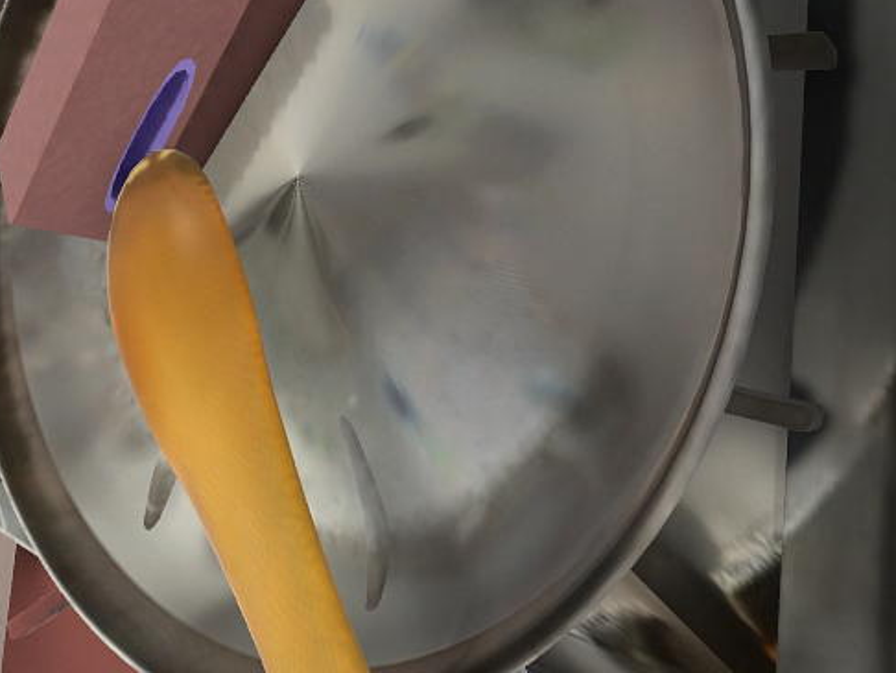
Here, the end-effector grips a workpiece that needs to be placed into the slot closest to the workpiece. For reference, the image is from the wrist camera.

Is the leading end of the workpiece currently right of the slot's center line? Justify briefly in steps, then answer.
Leading end at [129, 183], slot at [149, 138]
Gap along the axis ≈ 19.2 mm
Pushed straight in, it lands at [112, 139]
Its miss has a component of 34.5 px left
Scale that way ≈ 3.95 px/mm
Offset = 34.5 / 3.95 = 8.7 mm
Answer: No
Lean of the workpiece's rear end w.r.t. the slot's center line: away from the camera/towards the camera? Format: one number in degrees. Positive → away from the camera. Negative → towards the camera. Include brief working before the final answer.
If it were straight, the workpiece would be seen about 39° from end-on
It's seen about 40° from end-on
Its rear end leans 40 - 39 = 1° away from the camera, so its leading end points towards the camera
Answer: 1
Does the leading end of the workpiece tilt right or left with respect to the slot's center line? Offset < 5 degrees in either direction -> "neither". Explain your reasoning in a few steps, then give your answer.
Leading end at [129, 183]
50 mm back along its center line: [188, 338]
If it were straight, that would be at [187, 337]
The difference has a component of 0.5 px right
At about 5.22 px/mm, that's 0.5 / 5.22 = 0.1 mm
Its rear end leans asin(0.1 / 50) = 0° that way
Answer: neither
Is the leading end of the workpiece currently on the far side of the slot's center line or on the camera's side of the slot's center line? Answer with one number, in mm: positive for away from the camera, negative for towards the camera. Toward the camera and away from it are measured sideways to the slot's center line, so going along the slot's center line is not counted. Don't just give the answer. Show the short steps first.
Leading end at [129, 183], slot at [149, 138]
Gap along the axis ≈ 19.2 mm
Pushed straight in, it lands at [112, 139]
Its miss has a component of 13.7 px towards the camera
Scale that way ≈ 3.18 px/mm
Offset = 13.7 / 3.18 = 4.3 mm
Answer: -4.3
